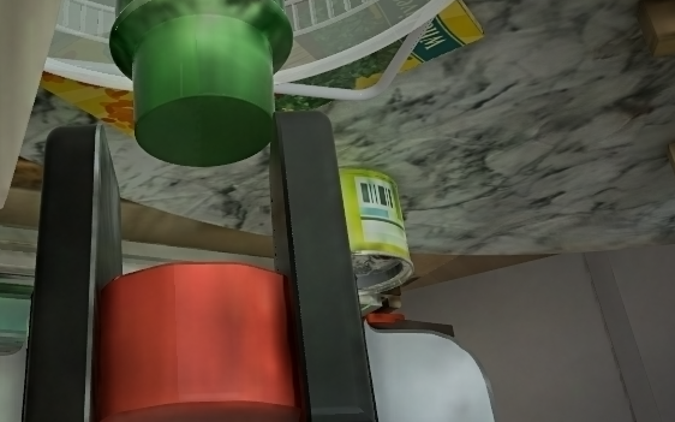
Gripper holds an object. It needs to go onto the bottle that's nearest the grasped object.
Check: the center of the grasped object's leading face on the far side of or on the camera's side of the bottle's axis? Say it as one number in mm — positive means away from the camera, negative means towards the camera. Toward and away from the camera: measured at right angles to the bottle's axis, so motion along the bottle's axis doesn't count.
-7.2
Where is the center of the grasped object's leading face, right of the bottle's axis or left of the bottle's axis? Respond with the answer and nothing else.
left
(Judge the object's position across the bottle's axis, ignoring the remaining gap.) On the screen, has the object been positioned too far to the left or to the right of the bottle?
It has been positioned too far to the left.
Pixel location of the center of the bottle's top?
(205, 134)
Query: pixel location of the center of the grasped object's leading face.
(197, 296)
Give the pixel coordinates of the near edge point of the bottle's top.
(204, 94)
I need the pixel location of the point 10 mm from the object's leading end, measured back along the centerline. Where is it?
(200, 383)
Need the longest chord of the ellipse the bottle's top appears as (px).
142 px
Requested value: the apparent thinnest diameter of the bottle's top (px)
73 px
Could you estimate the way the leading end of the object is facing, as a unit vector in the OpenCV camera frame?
[-0.04, -0.86, 0.51]
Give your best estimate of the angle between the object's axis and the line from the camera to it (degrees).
71°
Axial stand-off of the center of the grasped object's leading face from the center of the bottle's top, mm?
26.4 mm
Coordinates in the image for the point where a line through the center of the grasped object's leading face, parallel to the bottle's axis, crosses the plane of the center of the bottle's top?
(190, 107)
